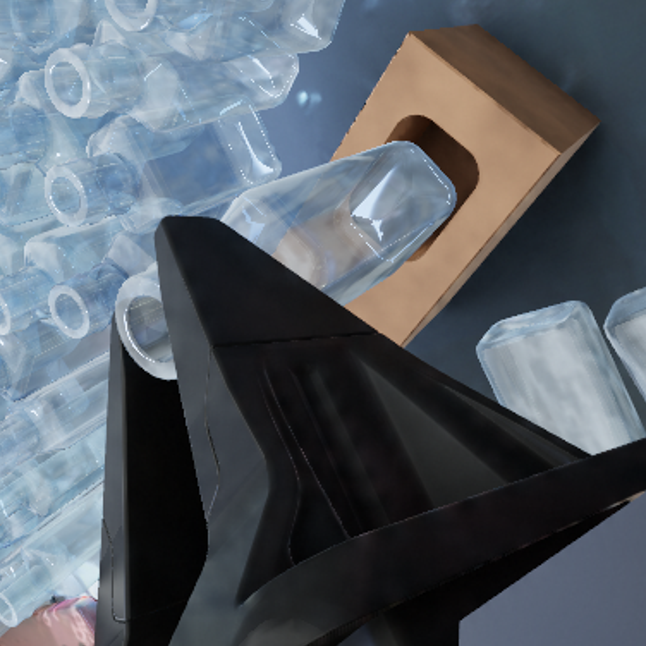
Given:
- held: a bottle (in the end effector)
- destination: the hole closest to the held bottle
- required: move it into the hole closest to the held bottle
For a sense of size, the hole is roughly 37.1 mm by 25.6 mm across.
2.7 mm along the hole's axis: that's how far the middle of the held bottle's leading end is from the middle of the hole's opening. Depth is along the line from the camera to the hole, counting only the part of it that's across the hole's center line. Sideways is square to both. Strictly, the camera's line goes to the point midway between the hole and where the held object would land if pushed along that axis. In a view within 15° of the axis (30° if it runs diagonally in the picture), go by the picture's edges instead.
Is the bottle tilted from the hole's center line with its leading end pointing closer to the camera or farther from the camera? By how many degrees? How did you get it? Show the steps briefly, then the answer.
Leading end at [397, 207]
50 mm back along its center line: [274, 268]
If it were straight, that would be at [284, 275]
The difference has a component of 5.0 px farther from the camera
At about 3.86 px/mm, that's 5.0 / 3.86 = 1.3 mm
Its tail end leans asin(1.3 / 50) = 1° that way, so its leading end points closer to the camera
So: Closer, 1°
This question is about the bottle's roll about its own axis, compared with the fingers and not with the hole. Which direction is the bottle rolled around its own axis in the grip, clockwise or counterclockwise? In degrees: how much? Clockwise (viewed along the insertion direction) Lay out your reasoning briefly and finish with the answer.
Across its leading end, its midline runs from [368, 176] to [426, 239]
Square in the fingers, that would run from [366, 178] to [428, 237]
So it's rolled about 4° clockwise
So: Clockwise, 4°
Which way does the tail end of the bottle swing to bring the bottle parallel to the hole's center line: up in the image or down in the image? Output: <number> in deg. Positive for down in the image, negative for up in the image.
2
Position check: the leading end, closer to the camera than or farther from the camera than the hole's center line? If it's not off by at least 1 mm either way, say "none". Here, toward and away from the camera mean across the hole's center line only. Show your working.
Leading end at [397, 207], hole at [410, 190]
Gap along the axis ≈ 2.7 mm
Pushed straight in, it lands at [401, 204]
Its miss has a component of 14.7 px farther from the camera
Scale that way ≈ 3.38 px/mm
Offset = 14.7 / 3.38 = 4.3 mm
So: Farther
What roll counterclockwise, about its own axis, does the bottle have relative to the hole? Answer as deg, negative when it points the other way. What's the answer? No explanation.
-6
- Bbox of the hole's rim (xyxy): [350, 115, 478, 261]
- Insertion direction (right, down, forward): [0.47, -0.27, 0.84]
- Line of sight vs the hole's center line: 29°
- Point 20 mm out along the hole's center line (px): [373, 212]
